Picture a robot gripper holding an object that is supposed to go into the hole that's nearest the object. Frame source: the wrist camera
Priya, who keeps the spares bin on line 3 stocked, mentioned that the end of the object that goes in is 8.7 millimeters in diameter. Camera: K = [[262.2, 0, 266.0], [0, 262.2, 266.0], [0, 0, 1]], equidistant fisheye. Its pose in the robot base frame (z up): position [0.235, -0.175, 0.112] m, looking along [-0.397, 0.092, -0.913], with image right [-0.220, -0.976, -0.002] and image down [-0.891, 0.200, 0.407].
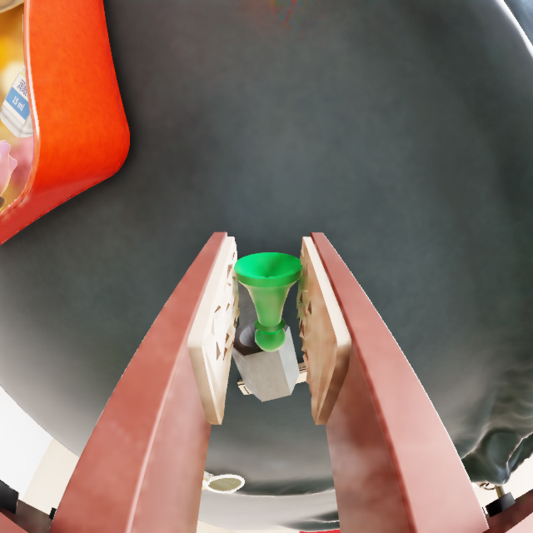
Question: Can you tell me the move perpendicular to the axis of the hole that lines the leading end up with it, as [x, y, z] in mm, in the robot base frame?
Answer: [0.0, 4.1, -7.5]
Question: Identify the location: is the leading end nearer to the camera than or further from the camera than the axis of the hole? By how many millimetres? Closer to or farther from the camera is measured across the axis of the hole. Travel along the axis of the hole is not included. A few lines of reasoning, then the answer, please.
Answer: Leading end at (270, 347), hole at (257, 334)
Gap along the axis ≈ 0.1 mm
Pushed straight in, it lands at (270, 347)
Its miss has a component of 16.5 px nearer to the camera
Scale that way ≈ 2.03 px/mm
Offset = 16.5 / 2.03 = 8.1 mm
Answer: nearer, 8.1 mm
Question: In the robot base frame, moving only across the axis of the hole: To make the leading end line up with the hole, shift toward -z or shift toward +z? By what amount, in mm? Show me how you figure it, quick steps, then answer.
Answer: Move to the right ≈ -2.5 mm, along [0.00, -0.98, -0.20]
Move further from the camera ≈ 8.1 mm, along [0.00, 0.20, -0.98]
z: -2.5 × -0.2 + 8.1 × -0.98 = -7.4 mm
Answer: -z, 7.4 mm
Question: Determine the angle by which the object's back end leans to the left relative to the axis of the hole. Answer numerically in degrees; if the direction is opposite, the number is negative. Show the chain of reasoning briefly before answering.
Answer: Leading end at (270, 347)
20 mm back along its center line: (268, 287)
If it were straight, that would be at (253, 289)
The difference has a component of 15.0 px to the right
At about 3.93 px/mm, that's 15.0 / 3.93 = 3.8 mm
Its back end leans asin(3.8 / 20) = 11° that way, so its leading end points to the left
Answer: -11
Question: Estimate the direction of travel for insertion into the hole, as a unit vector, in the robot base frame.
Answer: [-1.00, 0.00, 0.00]
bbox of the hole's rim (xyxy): [239, 322, 276, 347]
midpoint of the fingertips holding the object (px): (268, 274)
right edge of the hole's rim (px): (276, 328)
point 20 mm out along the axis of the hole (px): (241, 279)
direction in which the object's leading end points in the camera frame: [0.03, 0.92, 0.39]
